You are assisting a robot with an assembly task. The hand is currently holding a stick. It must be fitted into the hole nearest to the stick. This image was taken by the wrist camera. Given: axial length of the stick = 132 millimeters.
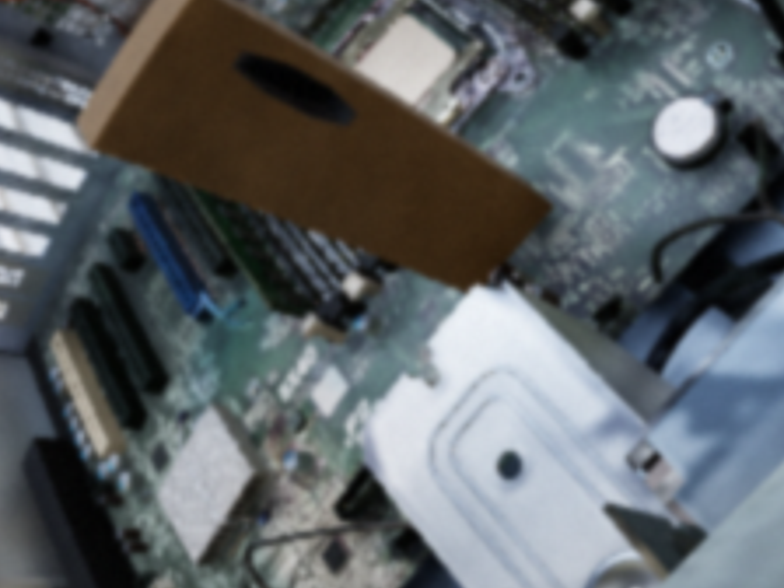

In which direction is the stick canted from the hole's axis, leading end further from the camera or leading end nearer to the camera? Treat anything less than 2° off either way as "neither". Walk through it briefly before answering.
If it were straight, the stick would be seen about 72° from end-on
It's seen about 66° from end-on
Its rear end leans 72 - 66 = 6° nearer to the camera, so its leading end points further from the camera
Final answer: further
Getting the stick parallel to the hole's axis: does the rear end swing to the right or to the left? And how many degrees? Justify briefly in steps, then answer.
Leading end at [656, 518]
10 mm back along its center line: [696, 566]
If it were straight, that would be at [698, 567]
The difference has a component of 1.6 px to the left
At about 6.79 px/mm, that's 1.6 / 6.79 = 0.2 mm
Its rear end leans asin(0.2 / 10) = 1° that way, so its leading end points to the right
Final answer: right, 1°
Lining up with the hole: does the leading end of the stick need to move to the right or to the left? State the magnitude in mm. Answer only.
right, 3.9 mm
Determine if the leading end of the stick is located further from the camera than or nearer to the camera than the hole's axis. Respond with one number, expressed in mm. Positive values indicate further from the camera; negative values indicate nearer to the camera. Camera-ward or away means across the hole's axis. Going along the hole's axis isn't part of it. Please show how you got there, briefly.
Leading end at [656, 518], hole at [298, 90]
Gap along the axis ≈ 130.7 mm
Pushed straight in, it lands at [285, 103]
Its miss has a component of 1.0 px further from the camera
Scale that way ≈ 3.35 px/mm
Offset = 1.0 / 3.35 = 0.3 mm
Final answer: 0.3
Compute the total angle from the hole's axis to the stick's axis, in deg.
6°
